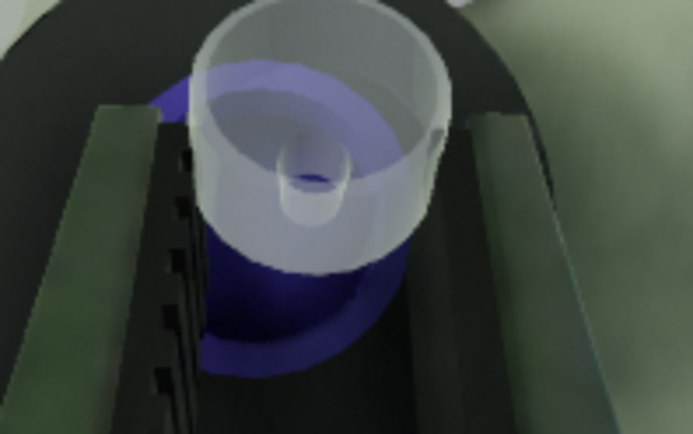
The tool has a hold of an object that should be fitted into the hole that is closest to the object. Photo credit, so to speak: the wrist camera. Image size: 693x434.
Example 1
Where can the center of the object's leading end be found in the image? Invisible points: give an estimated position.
[310, 199]
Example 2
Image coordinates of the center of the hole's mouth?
[260, 210]
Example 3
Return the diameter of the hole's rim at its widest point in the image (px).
260
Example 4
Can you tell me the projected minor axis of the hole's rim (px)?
252
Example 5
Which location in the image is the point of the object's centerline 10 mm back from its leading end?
[317, 135]
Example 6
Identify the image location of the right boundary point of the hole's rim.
[386, 213]
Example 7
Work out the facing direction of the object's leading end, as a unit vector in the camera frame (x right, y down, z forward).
[-0.14, 0.63, 0.77]
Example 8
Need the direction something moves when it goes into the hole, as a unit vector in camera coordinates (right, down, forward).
[-0.14, 0.32, 0.94]
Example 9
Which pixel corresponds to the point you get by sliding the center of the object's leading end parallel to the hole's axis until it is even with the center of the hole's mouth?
[306, 217]
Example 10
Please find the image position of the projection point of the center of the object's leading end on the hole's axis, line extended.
[259, 191]
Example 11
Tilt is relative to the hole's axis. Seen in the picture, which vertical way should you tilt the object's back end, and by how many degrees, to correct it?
Down, 20°
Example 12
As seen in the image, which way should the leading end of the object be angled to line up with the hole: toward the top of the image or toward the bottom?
top
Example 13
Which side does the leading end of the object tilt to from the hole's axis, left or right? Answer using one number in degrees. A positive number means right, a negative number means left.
0
